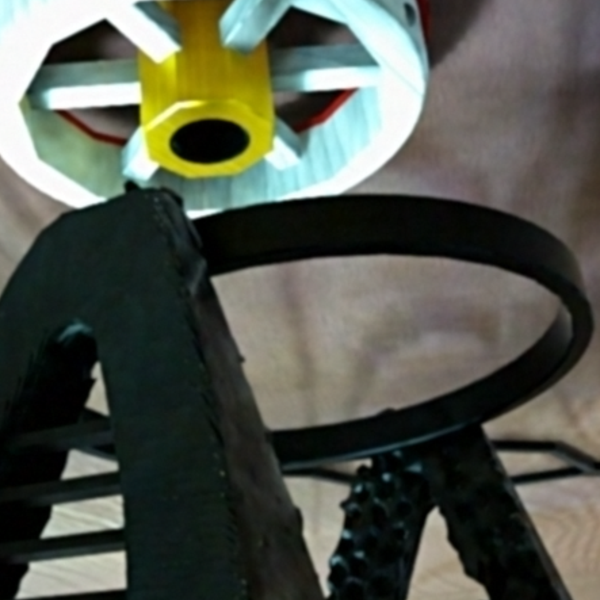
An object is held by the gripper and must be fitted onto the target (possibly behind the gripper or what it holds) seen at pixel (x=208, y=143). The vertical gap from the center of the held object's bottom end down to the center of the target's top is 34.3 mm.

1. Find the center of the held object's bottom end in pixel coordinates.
(302, 342)

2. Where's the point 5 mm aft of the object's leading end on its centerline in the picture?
(306, 377)

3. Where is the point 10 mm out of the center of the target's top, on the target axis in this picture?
(213, 201)

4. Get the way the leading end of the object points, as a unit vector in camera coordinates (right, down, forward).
[-0.11, -0.89, 0.44]

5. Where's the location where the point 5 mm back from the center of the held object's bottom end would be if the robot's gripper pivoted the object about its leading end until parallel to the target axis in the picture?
(306, 378)

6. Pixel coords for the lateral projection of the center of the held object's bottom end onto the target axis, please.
(225, 359)

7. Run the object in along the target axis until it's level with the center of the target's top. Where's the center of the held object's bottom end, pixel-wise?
(277, 123)

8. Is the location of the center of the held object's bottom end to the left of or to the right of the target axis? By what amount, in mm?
10.2 mm right

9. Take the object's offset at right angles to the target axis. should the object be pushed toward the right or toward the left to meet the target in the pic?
toward the left

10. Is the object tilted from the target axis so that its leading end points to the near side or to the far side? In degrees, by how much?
1.0° to the far side

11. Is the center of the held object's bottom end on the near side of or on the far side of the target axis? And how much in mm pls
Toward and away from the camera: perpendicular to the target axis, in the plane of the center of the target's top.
3.5 mm to the near side

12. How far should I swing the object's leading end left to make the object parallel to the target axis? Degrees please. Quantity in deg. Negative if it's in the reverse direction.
-1.1
